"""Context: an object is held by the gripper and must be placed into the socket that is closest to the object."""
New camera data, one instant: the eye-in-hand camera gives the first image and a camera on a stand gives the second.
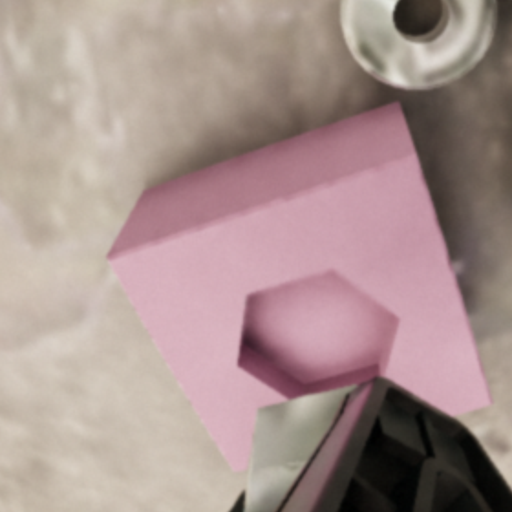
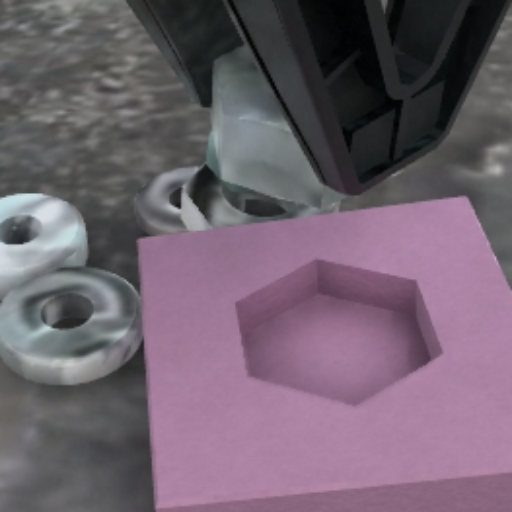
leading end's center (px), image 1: [335, 443]
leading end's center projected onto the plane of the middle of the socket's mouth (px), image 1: [333, 326]
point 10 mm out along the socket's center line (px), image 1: [315, 387]

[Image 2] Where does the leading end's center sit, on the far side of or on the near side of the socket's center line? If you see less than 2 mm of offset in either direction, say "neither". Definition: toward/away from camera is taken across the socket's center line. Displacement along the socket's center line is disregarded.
far side

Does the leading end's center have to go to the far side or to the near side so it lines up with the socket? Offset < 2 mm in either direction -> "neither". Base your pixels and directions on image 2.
near side
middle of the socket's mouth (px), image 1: [316, 343]

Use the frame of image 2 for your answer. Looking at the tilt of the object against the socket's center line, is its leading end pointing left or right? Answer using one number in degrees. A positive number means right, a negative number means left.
-7

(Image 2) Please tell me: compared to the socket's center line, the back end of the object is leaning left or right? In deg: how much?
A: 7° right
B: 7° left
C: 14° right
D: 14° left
A
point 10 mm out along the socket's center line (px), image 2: [331, 263]
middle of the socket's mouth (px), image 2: [334, 326]

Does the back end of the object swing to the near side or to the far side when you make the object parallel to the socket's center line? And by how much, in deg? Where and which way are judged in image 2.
1° to the far side
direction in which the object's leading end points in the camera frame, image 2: [0.06, 0.78, 0.62]
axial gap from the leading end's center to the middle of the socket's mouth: 24 mm
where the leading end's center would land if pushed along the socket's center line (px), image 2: [312, 309]
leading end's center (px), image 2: [302, 150]
